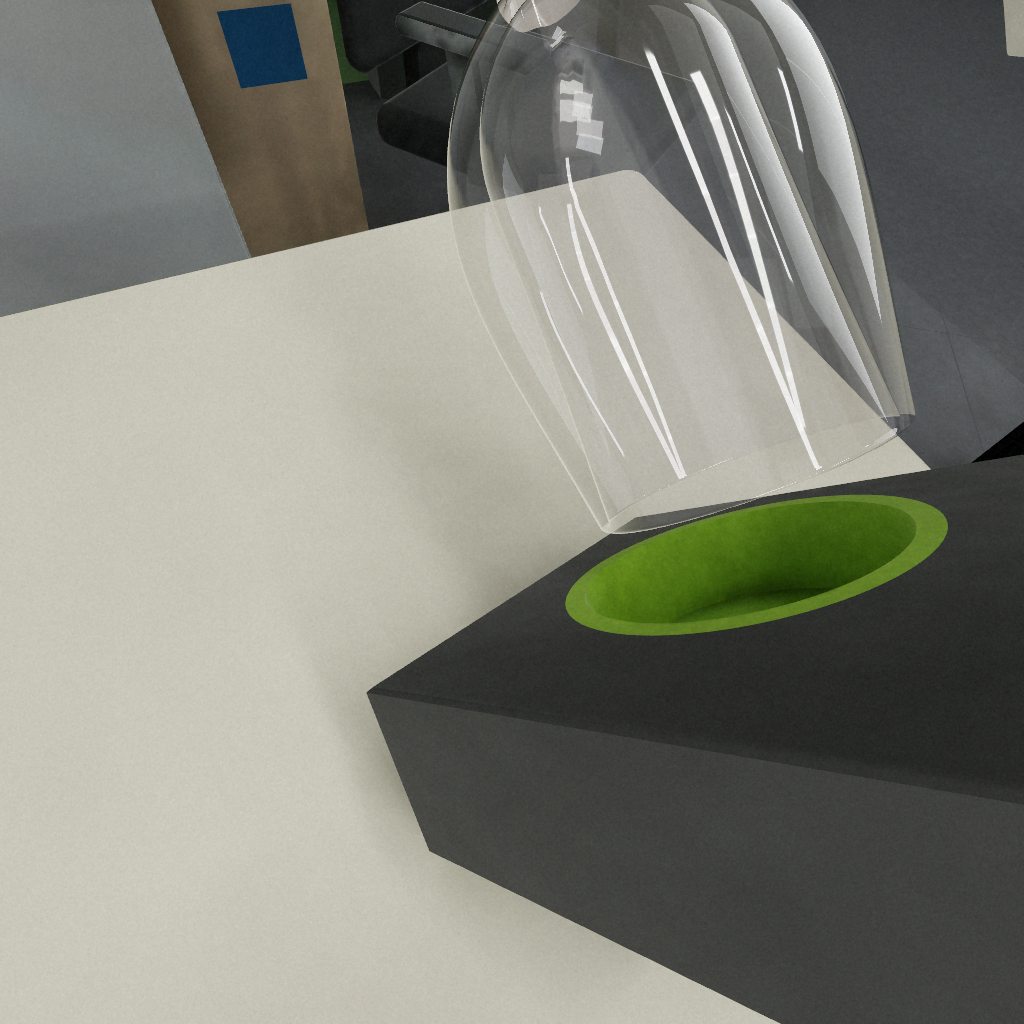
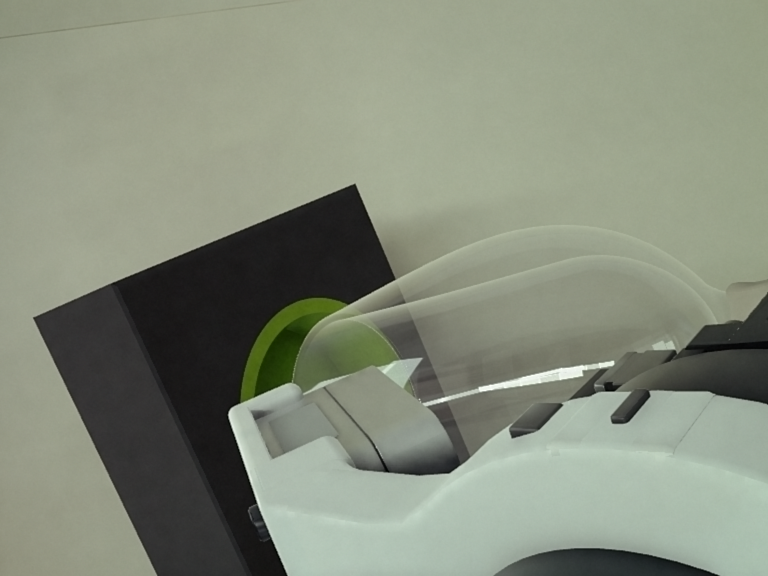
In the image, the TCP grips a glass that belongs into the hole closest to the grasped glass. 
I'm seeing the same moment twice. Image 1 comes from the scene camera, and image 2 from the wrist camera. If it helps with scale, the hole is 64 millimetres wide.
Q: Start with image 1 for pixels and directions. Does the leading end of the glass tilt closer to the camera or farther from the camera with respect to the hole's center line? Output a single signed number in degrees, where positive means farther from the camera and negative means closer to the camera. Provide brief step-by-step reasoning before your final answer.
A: If it were straight, the glass would be seen about 80° from end-on
It's seen about 81° from end-on
Its rear end leans 81 - 80 = 1° farther from the camera, so its leading end points closer to the camera
Final answer: -1

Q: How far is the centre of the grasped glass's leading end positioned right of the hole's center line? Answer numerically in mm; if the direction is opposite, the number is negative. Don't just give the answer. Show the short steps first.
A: Leading end at (741,475), hole at (731,553)
Gap along the axis ≈ 16.4 mm
Pushed straight in, it lands at (765,554)
Its miss has a component of 31.7 px right
Scale that way ≈ 5.3 px/mm
Offset = 31.7 / 5.3 = 6.0 mm
Final answer: +6.0

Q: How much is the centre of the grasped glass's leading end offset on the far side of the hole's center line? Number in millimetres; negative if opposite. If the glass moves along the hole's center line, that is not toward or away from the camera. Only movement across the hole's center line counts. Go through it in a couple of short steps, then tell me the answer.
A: Image 1: leading end at (741,475), hole at (731,553)
Image 2: leading end at (363,417), hole at (339,421)
Let g be the gap along the axis, d the offset away from image 1's camera, and s the offset to the right in image 1
s ≈ 6.0 mm
In image 1 it looks 14.0 mm out along the axis: 0.95 g + 0.3 d - 0.01 s = 14.0
In image 2 it looks 0.3 mm across the axis (down is positive): 0.71 d + 0.71 s = 0.3
Solving: g = 16.6 mm, d = -5.6 mm
Final answer: -5.6

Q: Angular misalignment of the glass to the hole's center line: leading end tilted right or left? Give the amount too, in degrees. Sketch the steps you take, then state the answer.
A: Leading end at (741,475)
50 mm back along its center line: (642,229)
If it were straight, that would be at (665,215)
The difference has a component of 26.7 px left
At about 5.87 px/mm, that's 26.7 / 5.87 = 4.5 mm
Its rear end leans asin(4.5 / 50) = 5° that way, so its leading end points right
Final answer: 5 degrees right
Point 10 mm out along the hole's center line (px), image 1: (718,508)
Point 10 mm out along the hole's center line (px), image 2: (365,416)
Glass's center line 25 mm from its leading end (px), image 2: (441,398)
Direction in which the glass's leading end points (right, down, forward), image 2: [-0.80, 0.27, 0.54]
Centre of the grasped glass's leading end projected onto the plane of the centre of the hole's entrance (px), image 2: (320,426)
